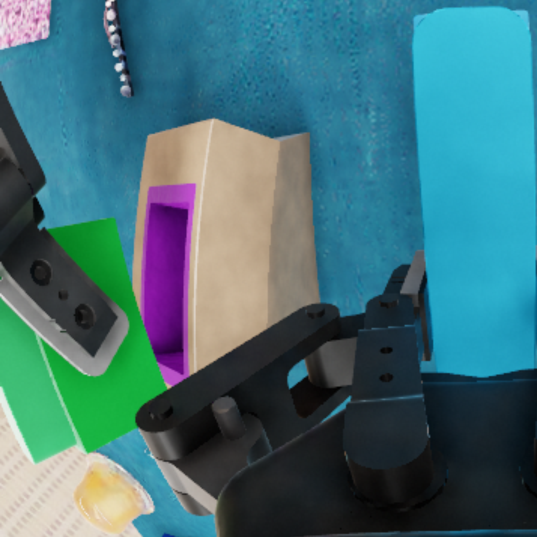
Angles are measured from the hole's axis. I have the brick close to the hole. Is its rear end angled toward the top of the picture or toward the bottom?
Bottom

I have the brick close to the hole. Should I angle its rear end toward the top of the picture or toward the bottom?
Top

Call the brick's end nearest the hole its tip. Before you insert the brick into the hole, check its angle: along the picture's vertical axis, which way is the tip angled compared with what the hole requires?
Up

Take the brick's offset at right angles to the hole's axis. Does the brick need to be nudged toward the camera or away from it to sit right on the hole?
Away from it

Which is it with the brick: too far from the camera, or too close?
Too close to the camera, 23.0 mm.

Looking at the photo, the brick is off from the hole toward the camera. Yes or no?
Yes

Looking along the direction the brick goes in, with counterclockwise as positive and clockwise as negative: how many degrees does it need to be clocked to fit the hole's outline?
-12°

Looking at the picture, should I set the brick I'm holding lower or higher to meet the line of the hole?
higher

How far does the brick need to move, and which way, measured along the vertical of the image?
12.0 mm toward the top

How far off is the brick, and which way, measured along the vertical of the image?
12.0 mm toward the bottom
